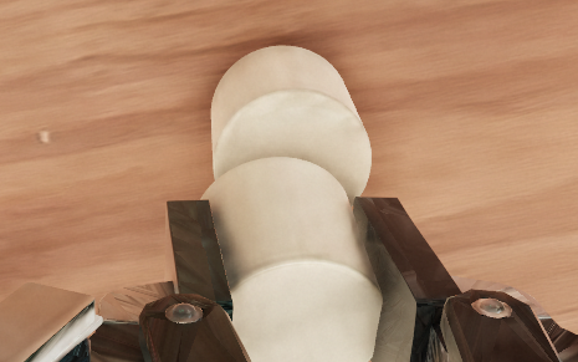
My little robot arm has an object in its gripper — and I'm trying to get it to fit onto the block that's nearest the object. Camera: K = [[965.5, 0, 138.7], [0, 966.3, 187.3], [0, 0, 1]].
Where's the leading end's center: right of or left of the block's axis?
Left
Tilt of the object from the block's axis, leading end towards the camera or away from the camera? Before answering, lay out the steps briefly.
If it were straight, the object would be seen about 26° from end-on
It's seen about 37° from end-on
Its tail end leans 37 - 26 = 11° away from the camera, so its leading end points towards the camera
Final answer: Towards
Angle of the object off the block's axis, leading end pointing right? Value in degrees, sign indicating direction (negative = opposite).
-1
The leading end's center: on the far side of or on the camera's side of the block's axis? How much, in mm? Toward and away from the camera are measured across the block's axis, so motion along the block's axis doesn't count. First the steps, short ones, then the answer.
Leading end at (270, 221), block at (292, 165)
Gap along the axis ≈ 2.9 mm
Pushed straight on, it lands at (269, 214)
Its miss has a component of 43.0 px away from the camera
Scale that way ≈ 4.95 px/mm
Offset = 43.0 / 4.95 = 8.7 mm
Final answer: 8.7 mm to the far side
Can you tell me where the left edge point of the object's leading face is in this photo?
(194, 239)
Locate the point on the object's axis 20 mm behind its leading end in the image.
(287, 291)
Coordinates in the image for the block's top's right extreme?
(371, 147)
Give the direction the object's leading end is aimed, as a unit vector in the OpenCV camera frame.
[-0.03, -0.55, 0.83]
